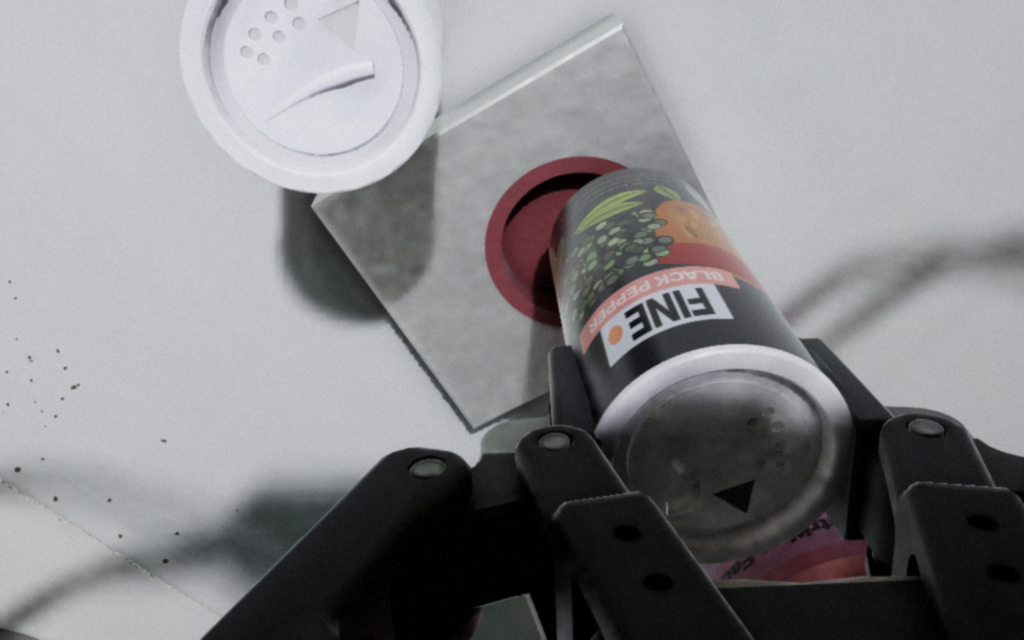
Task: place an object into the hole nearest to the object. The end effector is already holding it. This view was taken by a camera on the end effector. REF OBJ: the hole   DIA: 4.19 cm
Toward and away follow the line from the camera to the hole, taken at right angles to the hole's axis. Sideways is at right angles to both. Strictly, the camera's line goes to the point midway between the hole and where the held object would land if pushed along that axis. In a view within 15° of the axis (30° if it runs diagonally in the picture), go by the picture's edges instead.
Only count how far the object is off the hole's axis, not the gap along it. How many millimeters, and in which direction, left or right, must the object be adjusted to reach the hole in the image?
13.2 mm, left
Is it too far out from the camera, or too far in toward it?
Too far in toward the camera, 3.8 mm.
